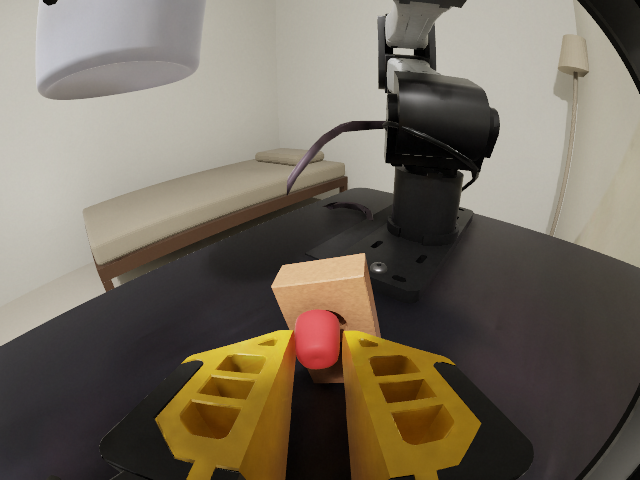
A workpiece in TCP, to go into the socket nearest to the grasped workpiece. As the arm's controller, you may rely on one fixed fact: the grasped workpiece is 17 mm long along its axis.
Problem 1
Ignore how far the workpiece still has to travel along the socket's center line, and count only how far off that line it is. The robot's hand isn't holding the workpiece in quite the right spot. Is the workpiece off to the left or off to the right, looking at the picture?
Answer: It's off to the left.
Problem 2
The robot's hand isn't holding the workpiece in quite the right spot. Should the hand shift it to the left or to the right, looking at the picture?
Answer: It should shift it to the right.
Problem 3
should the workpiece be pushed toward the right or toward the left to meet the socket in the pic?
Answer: toward the right
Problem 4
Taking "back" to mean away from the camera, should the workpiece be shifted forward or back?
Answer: back
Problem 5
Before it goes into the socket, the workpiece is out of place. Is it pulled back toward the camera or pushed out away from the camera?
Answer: Pulled back
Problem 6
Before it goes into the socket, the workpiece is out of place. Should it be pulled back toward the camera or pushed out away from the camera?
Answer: Pushed out
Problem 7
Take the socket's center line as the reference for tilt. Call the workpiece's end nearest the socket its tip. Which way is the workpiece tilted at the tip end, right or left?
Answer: Left
